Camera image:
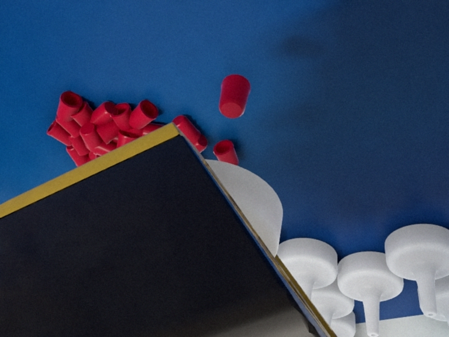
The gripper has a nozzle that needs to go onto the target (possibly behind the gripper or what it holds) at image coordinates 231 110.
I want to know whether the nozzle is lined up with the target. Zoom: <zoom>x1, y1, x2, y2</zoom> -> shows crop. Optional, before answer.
<zoom>100, 60, 330, 290</zoom>
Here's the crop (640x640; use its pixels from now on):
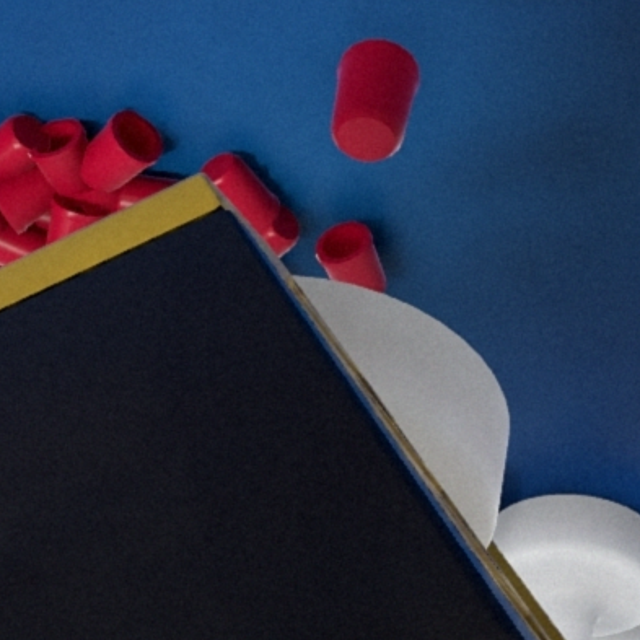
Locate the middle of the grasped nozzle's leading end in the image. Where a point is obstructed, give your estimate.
(322, 402)
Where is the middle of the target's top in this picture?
(365, 139)
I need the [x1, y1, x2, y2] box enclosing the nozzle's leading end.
[142, 273, 508, 508]
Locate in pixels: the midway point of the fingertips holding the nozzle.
(305, 416)
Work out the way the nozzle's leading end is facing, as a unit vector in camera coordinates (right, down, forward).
[0.19, -0.74, 0.65]
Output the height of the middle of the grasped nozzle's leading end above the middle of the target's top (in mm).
29.1 mm
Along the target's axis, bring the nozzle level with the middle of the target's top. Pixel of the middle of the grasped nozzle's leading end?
(366, 173)
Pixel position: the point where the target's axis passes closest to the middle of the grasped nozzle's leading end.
(320, 369)
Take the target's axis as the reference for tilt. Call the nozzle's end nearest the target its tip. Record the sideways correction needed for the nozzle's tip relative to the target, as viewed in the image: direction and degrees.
Left, 3°
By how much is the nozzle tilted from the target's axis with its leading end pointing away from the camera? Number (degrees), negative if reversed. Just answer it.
-1
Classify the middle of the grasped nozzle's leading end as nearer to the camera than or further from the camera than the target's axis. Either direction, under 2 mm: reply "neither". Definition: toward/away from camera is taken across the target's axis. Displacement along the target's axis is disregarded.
further
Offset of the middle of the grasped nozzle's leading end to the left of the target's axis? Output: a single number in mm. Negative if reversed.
-0.7
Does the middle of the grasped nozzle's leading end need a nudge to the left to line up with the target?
yes
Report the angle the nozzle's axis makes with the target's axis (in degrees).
3°
